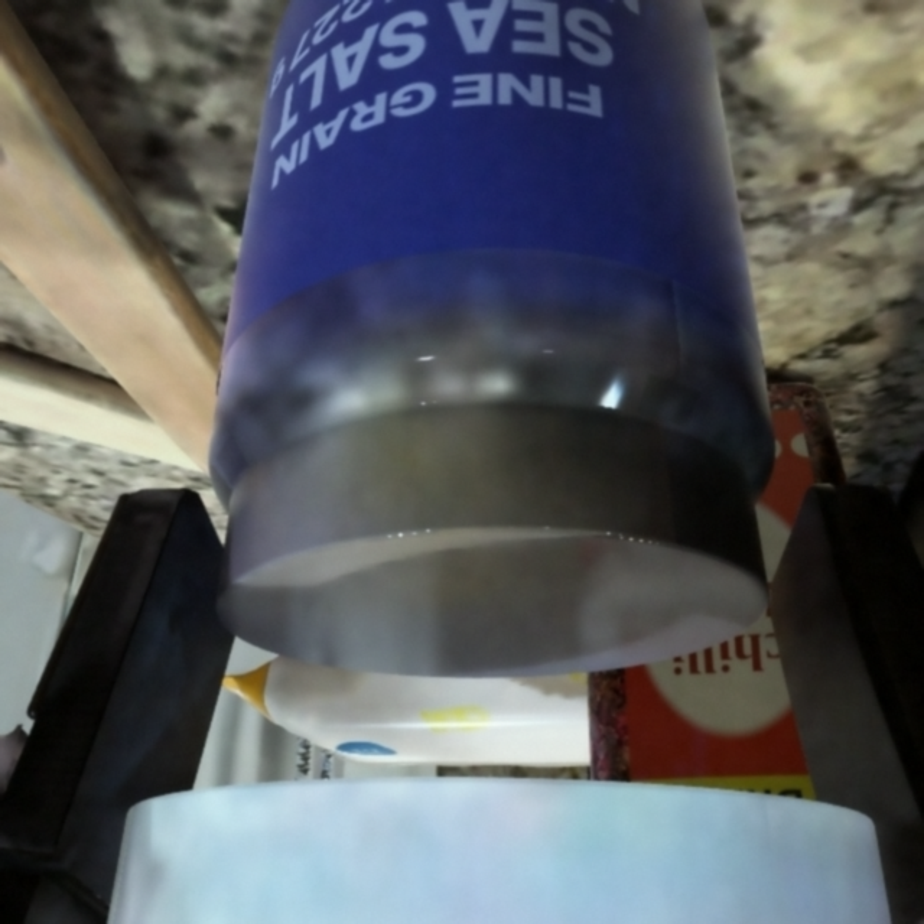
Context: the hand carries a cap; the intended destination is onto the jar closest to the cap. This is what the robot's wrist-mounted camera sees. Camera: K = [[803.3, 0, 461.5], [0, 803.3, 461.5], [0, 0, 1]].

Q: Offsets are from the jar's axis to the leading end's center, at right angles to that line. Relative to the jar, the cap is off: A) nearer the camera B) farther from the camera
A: A
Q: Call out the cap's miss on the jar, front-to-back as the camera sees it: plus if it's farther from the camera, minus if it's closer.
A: -3 mm
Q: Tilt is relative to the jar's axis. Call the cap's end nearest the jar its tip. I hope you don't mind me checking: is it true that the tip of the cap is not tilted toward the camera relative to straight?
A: Yes
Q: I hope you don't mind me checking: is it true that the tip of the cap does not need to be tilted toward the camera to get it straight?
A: No
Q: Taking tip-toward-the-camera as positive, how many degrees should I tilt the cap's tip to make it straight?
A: 3 degrees
